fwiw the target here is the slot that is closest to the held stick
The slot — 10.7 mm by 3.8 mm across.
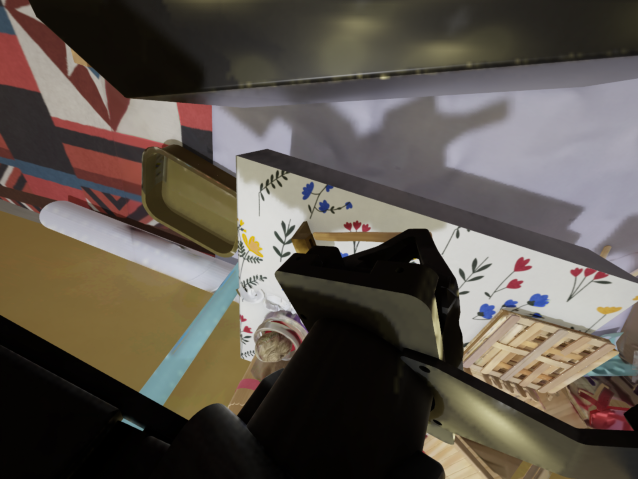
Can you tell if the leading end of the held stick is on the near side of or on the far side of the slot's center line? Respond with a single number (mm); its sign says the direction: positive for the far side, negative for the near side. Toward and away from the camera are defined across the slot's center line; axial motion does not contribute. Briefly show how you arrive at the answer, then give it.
Leading end at [314, 236], slot at [311, 243]
Gap along the axis ≈ 5.1 mm
Pushed straight in, it lands at [310, 236]
Its miss has a component of 1.2 px to the near side
Scale that way ≈ 0.62 px/mm
Offset = 1.2 / 0.62 = 1.9 mm
So: -1.9
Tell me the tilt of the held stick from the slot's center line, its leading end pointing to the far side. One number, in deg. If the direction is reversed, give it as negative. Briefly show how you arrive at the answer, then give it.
If it were straight, the held stick would be seen about 49° from end-on
It's seen about 49° from end-on
Its rear end leans 49 - 49 = 0°
So: 0
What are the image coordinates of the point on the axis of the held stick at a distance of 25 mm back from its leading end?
[333, 236]
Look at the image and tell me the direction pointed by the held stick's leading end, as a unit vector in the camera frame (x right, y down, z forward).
[-0.77, -0.02, 0.64]
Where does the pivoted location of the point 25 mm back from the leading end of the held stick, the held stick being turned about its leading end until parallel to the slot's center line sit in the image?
[333, 236]
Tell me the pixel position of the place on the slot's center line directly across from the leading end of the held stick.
[315, 243]
